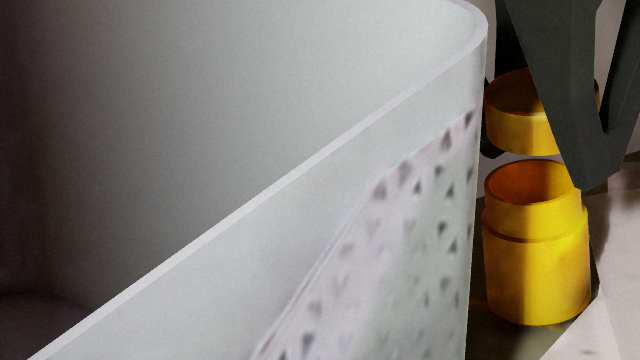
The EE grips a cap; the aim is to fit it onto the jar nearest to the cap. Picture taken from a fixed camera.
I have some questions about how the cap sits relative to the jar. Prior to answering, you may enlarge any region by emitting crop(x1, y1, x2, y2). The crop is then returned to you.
crop(420, 50, 620, 250)
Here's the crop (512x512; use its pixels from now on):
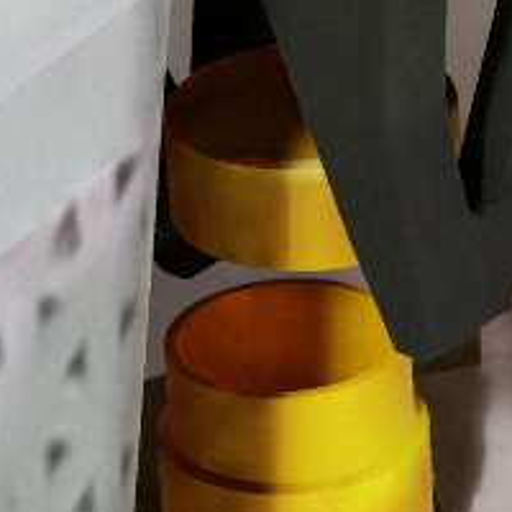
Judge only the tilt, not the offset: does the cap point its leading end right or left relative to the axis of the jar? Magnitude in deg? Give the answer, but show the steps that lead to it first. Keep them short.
Leading end at [316, 200]
10 mm back along its center line: [309, 109]
If it were straight, that would be at [310, 109]
The difference has a component of 1.2 px left
At about 10.42 px/mm, that's 1.2 / 10.42 = 0.1 mm
Its upper end leans asin(0.1 / 10) = 1° that way, so its leading end points right
Final answer: Right, 1 deg
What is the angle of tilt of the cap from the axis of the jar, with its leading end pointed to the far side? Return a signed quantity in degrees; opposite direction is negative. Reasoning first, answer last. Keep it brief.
If it were straight, the cap would be seen about 63° from end-on
It's seen about 62° from end-on
Its upper end leans 63 - 62 = 1° to the near side, so its leading end points to the far side
Final answer: 1
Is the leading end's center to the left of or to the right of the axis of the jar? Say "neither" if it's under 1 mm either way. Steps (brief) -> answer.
Leading end at [316, 200], jar at [286, 336]
Gap along the axis ≈ 15.2 mm
Pushed straight on, it lands at [324, 335]
Its miss has a component of 37.9 px right
Scale that way ≈ 10.1 px/mm
Offset = 37.9 / 10.1 = 3.8 mm
Final answer: Right
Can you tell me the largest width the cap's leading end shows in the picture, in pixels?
293 px
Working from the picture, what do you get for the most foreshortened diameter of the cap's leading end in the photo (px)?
134 px
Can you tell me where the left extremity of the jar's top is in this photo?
[162, 344]
